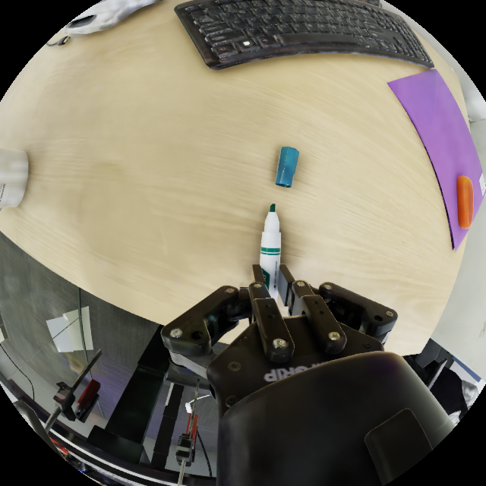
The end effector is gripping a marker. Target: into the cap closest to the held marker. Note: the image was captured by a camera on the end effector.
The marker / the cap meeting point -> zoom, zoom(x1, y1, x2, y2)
zoom(220, 170, 320, 270)
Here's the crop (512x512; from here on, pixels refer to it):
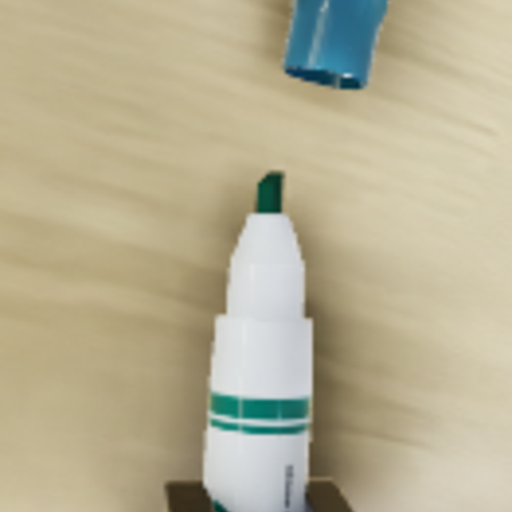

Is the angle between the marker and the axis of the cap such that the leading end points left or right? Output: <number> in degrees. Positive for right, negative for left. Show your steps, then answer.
Leading end at (272, 170)
50 mm back along its center line: (258, 466)
If it were straight, that would be at (209, 460)
The difference has a component of 49.1 px right
At about 5.9 px/mm, that's 49.1 / 5.9 = 8.3 mm
Its tail end leans asin(8.3 / 50) = 10° that way, so its leading end points left
Final answer: -10

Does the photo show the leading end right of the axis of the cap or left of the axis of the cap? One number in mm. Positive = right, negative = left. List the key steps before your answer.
Leading end at (272, 170), cap at (324, 78)
Gap along the axis ≈ 17.0 mm
Pushed straight in, it lands at (292, 72)
Its miss has a component of 32.5 px left
Scale that way ≈ 6.05 px/mm
Offset = 32.5 / 6.05 = 5.4 mm
Final answer: -5.4
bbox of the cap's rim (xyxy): [286, 67, 363, 89]
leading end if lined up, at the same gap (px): (304, 176)
